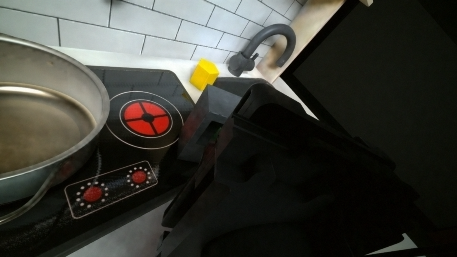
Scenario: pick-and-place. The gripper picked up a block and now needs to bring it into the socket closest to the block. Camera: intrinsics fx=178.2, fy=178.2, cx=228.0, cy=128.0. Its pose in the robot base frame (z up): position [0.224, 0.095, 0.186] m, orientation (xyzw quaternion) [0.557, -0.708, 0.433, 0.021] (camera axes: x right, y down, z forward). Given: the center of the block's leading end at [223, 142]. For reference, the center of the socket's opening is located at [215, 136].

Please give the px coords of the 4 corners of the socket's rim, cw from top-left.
[211, 120], [236, 128], [217, 149], [195, 143]
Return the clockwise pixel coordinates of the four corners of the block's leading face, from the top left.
[219, 127], [244, 137], [226, 155], [204, 147]
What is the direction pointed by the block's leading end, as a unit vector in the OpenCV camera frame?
[0.09, -0.76, 0.65]
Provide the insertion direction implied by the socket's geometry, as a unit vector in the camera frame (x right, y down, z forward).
[-0.11, -0.77, 0.63]
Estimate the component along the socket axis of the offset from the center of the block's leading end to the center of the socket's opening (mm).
7 mm
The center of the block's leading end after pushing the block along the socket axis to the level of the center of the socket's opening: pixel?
[222, 137]
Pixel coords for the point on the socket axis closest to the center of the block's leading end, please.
[215, 141]
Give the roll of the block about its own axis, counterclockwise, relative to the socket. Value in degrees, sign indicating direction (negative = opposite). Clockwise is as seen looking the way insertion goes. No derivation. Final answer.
3
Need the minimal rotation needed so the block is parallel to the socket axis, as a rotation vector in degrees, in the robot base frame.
[2, 5, 10]
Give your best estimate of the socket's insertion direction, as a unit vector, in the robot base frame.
[0.95, -0.32, 0.00]
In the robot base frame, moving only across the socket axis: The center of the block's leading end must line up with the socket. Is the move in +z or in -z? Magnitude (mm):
-z, 2 mm
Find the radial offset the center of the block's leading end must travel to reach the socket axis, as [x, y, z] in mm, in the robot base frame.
[2.6, 7.5, -1.7]
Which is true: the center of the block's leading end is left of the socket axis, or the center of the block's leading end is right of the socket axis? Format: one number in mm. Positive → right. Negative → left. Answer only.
8
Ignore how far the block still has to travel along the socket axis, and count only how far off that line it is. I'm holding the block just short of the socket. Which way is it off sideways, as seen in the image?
Right.
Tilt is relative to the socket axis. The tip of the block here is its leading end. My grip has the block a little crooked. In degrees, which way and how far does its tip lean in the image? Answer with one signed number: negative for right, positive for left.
-11°
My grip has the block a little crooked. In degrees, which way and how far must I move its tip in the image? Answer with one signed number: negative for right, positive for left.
11°
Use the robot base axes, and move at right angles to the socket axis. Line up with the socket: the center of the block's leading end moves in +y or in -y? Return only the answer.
+y
